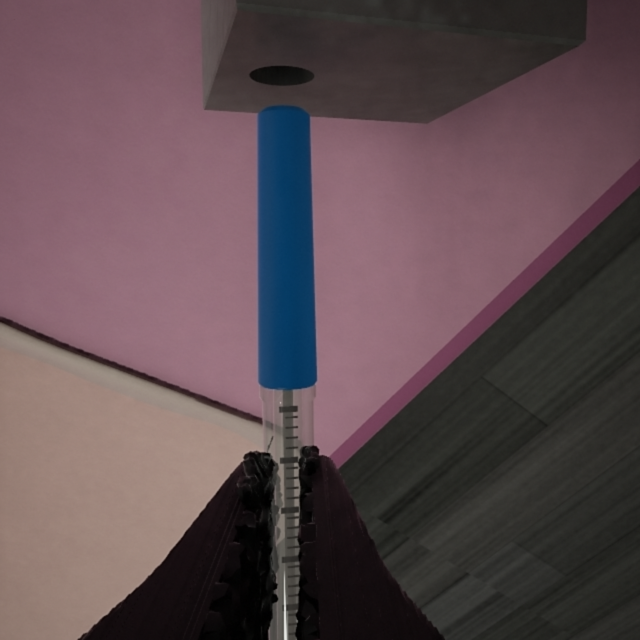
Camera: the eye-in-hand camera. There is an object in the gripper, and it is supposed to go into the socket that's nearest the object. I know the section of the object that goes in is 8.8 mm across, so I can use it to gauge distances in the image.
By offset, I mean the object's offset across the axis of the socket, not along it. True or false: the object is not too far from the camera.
True
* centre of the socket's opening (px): [281, 76]
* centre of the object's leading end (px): [283, 110]
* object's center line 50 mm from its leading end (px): [288, 439]
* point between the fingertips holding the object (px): [289, 482]
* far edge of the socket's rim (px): [282, 85]
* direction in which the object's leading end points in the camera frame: [-0.01, -0.99, -0.11]
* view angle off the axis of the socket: 73.5 deg

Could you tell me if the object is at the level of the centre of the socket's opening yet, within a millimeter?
no
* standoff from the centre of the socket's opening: 5.3 mm
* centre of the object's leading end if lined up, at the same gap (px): [282, 112]
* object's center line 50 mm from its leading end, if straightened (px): [286, 441]
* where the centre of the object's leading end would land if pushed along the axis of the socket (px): [283, 73]
